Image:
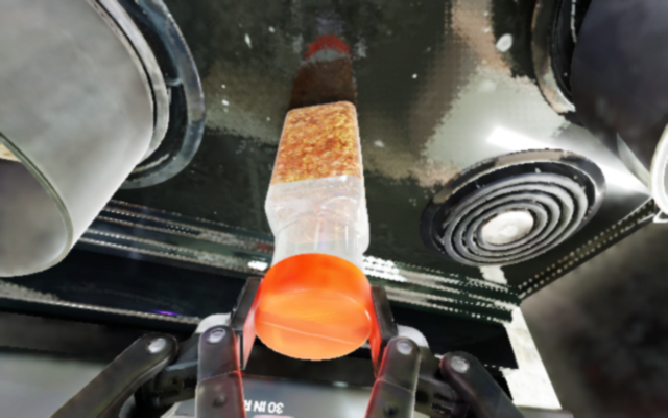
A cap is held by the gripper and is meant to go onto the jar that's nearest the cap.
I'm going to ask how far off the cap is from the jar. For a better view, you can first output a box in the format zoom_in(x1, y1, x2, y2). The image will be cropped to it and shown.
zoom_in(200, 170, 400, 370)
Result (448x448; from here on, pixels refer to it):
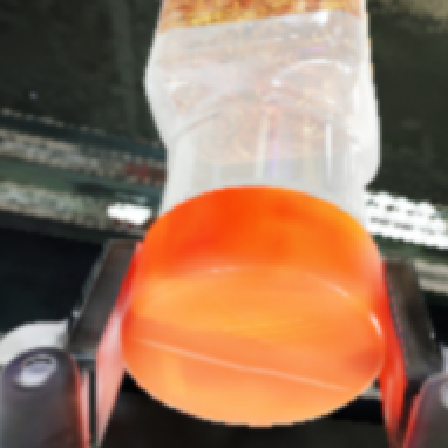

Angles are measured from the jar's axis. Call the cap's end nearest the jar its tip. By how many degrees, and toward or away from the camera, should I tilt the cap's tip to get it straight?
10 degrees, toward the camera.

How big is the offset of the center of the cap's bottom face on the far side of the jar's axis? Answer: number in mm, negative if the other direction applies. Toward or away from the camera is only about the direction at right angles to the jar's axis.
0
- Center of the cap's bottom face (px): [259, 271]
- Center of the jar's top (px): [262, 241]
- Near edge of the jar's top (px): [266, 177]
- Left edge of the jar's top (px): [156, 236]
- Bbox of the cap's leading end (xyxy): [139, 183, 380, 342]
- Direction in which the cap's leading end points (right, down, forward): [0.01, -0.58, 0.82]
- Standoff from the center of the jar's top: 8 mm
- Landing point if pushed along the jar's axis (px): [261, 241]
